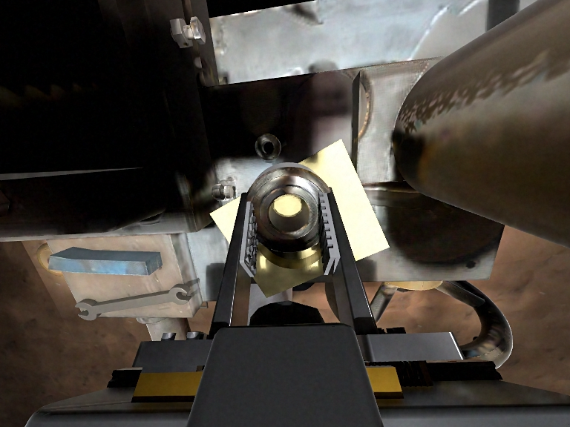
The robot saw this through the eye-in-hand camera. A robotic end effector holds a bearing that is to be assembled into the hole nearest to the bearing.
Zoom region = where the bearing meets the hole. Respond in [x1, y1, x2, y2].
[150, 60, 430, 340]
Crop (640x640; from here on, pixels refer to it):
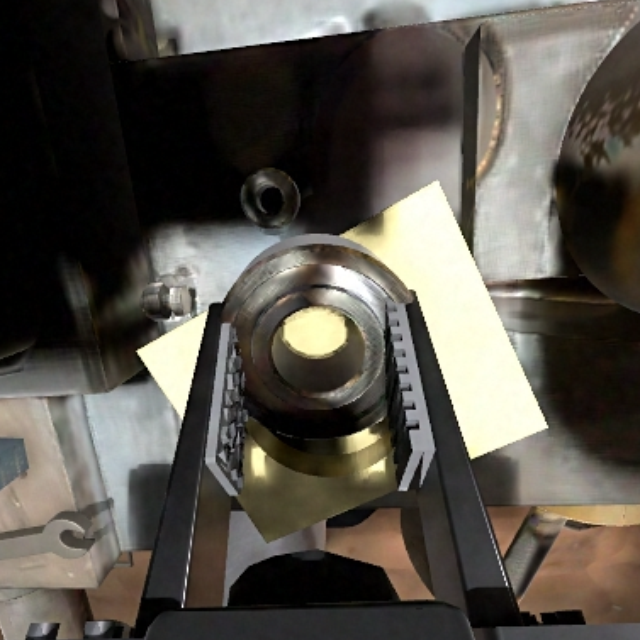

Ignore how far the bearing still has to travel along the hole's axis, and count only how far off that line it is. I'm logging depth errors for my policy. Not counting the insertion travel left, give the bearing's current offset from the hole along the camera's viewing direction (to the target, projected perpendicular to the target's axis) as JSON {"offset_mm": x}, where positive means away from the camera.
{"offset_mm": -24.7}

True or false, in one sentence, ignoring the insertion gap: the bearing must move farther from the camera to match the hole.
True, it must move farther from the camera.

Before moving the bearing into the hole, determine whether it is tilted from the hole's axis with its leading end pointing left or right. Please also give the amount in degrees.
left, 5°

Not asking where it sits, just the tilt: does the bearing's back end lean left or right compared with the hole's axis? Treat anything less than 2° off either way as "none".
right

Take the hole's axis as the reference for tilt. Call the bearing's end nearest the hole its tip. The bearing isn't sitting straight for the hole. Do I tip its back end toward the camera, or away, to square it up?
Toward

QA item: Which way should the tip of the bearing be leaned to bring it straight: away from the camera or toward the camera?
The tip should be leaned 5° away from the camera.

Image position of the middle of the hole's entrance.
(324, 401)

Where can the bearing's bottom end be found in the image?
(316, 323)

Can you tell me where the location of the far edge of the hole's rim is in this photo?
(313, 475)

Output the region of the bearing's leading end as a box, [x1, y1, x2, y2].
[228, 233, 404, 400]

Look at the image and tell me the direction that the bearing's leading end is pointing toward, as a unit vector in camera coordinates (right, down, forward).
[-0.01, -0.37, 0.93]

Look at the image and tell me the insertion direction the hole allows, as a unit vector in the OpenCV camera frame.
[0.08, -0.28, 0.96]

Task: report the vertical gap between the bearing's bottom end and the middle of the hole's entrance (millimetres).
3.3 mm

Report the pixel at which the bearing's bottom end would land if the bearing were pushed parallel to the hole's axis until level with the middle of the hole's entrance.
(316, 321)

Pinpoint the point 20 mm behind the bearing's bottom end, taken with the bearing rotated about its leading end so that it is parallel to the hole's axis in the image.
(311, 342)
